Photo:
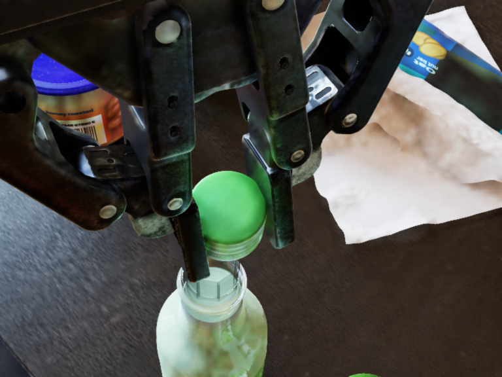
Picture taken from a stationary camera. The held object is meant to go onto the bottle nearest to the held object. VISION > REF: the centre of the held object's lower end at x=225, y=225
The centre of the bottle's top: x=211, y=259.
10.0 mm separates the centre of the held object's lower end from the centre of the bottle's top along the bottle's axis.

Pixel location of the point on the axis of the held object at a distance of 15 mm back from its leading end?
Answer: x=227, y=209
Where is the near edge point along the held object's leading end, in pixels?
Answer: x=225, y=261
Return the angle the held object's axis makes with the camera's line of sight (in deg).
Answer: 20°
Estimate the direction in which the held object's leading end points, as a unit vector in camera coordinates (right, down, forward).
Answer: [-0.07, 0.39, 0.92]
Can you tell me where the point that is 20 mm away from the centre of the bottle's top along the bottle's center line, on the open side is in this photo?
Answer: x=211, y=231
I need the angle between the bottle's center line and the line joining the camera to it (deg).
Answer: 27°
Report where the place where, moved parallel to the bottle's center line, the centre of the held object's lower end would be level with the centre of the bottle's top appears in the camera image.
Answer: x=225, y=239
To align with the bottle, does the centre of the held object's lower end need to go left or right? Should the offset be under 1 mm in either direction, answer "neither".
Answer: left
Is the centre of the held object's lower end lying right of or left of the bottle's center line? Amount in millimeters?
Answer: right, 5 mm
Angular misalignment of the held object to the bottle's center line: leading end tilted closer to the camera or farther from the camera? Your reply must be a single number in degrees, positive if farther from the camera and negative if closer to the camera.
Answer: 10
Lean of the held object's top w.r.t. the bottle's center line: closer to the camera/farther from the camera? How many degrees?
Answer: closer, 10°
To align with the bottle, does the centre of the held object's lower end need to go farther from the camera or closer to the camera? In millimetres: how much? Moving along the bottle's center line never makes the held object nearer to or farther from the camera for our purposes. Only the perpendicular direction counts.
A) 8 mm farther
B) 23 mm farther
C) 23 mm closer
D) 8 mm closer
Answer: D
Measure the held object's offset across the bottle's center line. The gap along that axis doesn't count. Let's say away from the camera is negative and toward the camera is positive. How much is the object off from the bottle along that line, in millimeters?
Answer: -8 mm
